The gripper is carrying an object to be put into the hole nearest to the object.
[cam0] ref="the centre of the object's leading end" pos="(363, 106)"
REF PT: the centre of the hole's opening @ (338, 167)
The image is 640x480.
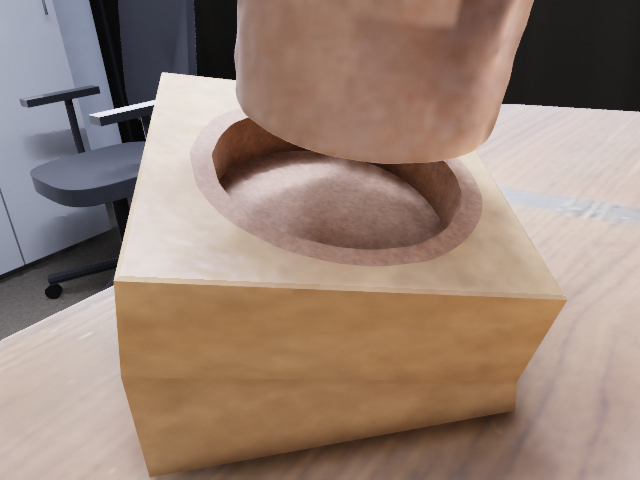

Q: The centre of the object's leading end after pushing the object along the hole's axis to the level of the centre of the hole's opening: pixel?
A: (350, 163)
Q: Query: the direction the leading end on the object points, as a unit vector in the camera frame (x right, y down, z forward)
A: [-0.11, 0.81, 0.57]
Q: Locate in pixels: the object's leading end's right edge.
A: (491, 126)
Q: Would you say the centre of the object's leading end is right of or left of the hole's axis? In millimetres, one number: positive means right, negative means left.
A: 2.9
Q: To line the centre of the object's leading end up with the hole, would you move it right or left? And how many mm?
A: Left, 2.9 mm
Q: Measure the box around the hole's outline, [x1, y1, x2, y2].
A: [212, 108, 461, 249]
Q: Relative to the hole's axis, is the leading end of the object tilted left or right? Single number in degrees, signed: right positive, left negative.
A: 4
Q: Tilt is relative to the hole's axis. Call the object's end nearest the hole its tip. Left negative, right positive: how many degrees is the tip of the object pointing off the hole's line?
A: 4°
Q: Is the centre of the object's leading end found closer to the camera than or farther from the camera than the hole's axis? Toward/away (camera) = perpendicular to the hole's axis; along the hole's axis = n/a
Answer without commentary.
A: Farther
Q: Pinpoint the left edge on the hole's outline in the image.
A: (216, 139)
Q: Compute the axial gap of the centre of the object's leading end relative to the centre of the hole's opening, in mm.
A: 18.8 mm
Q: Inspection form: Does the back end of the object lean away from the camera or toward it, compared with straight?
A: The back end leans 3° away from the camera.
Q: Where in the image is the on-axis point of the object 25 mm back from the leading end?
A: (378, 13)
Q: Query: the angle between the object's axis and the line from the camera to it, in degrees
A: 69°
